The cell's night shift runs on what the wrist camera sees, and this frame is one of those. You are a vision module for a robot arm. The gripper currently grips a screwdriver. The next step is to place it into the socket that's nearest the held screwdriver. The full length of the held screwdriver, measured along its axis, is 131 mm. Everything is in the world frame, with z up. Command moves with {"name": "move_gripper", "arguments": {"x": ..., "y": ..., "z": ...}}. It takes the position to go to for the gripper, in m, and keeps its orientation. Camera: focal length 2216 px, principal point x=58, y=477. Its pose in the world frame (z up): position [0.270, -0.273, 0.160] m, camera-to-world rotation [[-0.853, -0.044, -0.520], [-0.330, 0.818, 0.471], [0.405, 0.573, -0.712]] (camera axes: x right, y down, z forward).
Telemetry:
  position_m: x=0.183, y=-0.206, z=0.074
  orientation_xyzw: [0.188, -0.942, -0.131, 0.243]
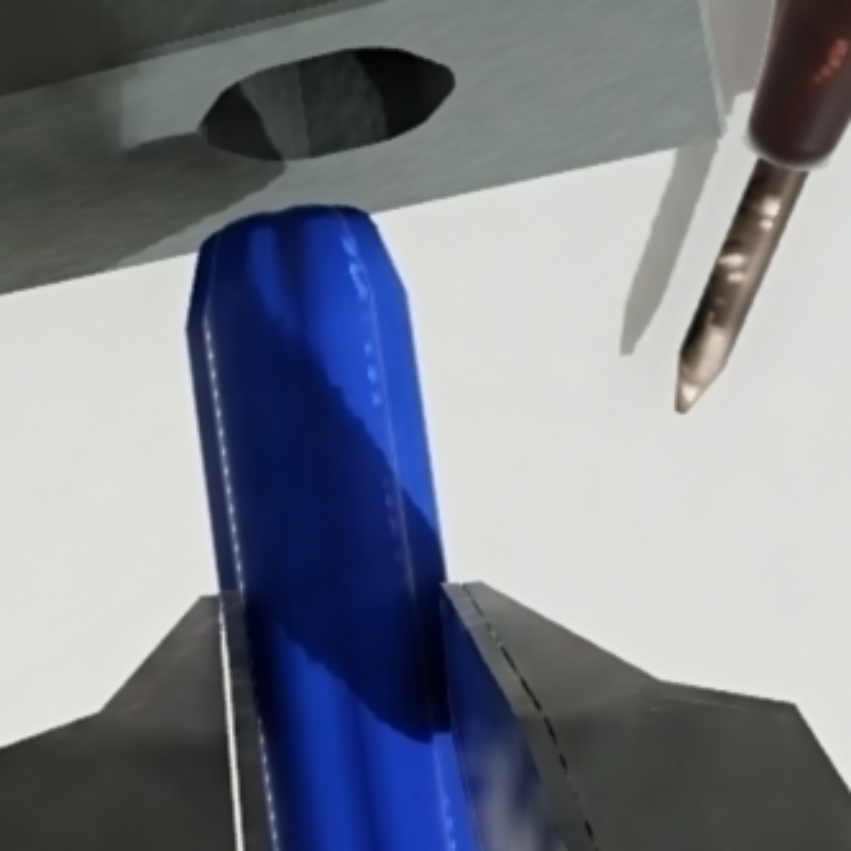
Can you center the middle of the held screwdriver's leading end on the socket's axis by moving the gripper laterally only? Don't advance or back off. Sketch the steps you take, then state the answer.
Now at x=0.183, y=-0.206, z=0.074
Move by x=-0.001, y=-0.003, z=0.003
x: 0.183 - 0.001 = 0.182
y: -0.206 - 0.003 = -0.209
z: 0.074 + 0.003 = 0.077
So: {"name": "move_gripper", "arguments": {"x": 0.182, "y": -0.209, "z": 0.077}}
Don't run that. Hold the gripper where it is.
{"name": "move_gripper", "arguments": {"x": 0.183, "y": -0.206, "z": 0.074}}
